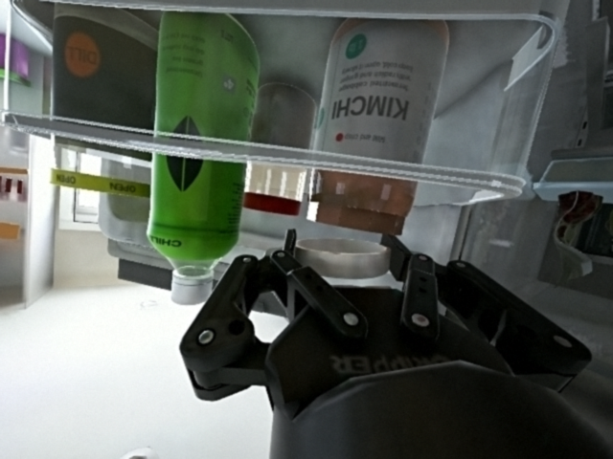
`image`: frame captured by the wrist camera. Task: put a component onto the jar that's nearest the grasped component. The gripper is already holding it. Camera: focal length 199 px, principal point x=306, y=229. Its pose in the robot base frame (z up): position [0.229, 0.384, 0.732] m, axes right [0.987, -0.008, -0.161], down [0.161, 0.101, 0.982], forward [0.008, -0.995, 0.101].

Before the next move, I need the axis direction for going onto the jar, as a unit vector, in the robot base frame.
[0.00, 0.00, -1.00]
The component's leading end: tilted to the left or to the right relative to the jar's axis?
Left
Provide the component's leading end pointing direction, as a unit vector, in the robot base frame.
[-0.13, -0.01, -0.99]
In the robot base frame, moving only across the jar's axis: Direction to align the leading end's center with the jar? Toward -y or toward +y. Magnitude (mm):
Hard to tell from this view: somewhere between 4.0 mm -y and 10.0 mm +y. A closer look or another angle would help.
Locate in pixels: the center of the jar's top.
x=351, y=226
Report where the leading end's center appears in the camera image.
x=339, y=244
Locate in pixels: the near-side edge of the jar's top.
x=352, y=229
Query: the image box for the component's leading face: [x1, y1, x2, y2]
[292, 237, 390, 254]
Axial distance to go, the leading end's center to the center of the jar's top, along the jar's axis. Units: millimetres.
15.8 mm
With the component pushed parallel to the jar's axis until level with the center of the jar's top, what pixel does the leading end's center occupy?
x=343, y=224
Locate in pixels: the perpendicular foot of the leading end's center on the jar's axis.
x=347, y=247
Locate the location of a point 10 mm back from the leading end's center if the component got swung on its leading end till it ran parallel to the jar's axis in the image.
x=337, y=256
